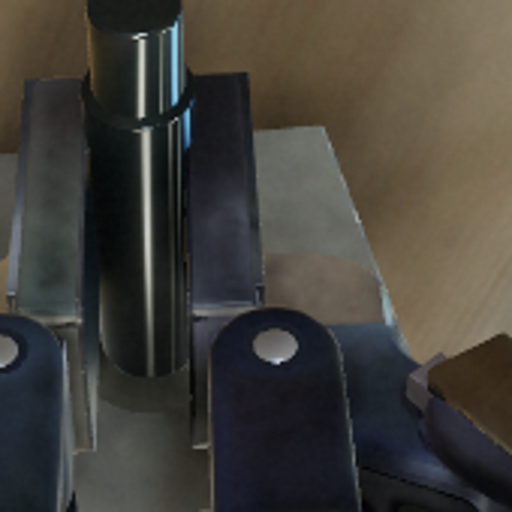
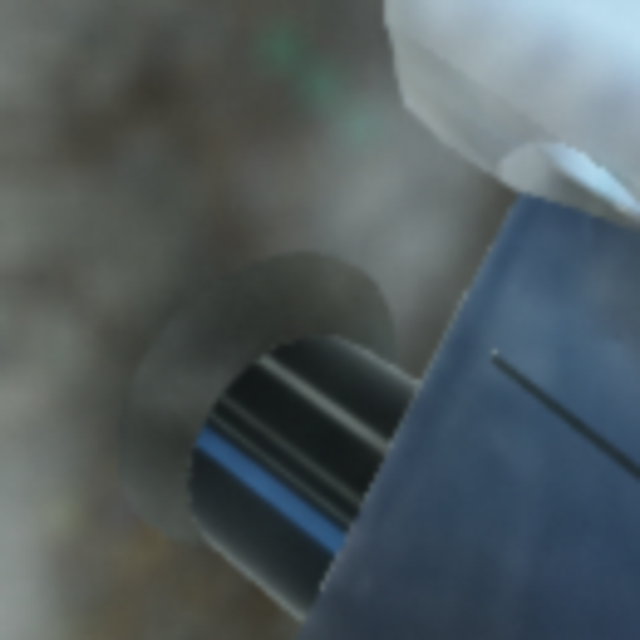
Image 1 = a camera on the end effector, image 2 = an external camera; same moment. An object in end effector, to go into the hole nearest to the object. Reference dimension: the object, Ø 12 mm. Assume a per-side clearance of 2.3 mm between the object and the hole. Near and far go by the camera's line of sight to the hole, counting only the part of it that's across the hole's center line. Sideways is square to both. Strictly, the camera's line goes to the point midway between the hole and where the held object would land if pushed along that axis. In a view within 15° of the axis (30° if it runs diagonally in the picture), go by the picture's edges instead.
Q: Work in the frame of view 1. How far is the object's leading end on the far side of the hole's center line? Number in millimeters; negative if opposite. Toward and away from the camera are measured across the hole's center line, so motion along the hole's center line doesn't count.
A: 0.5
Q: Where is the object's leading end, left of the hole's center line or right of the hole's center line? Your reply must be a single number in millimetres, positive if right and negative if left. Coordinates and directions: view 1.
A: 0.3
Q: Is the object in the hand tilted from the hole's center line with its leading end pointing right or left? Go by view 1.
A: right
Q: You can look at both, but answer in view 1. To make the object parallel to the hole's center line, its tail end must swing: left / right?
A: right
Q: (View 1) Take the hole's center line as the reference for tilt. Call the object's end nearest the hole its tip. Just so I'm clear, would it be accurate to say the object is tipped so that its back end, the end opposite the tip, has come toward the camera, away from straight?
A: Yes
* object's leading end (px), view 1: [150, 338]
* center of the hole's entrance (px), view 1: [146, 358]
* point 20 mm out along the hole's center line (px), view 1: [154, 249]
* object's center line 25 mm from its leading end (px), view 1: [144, 207]
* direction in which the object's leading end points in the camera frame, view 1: [0.04, 0.68, 0.73]
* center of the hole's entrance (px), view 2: [259, 409]
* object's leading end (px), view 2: [282, 448]
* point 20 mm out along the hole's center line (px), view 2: [479, 624]
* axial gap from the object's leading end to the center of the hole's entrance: 3.4 mm
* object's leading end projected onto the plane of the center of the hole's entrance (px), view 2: [250, 416]
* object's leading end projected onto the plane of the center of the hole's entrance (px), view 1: [148, 356]
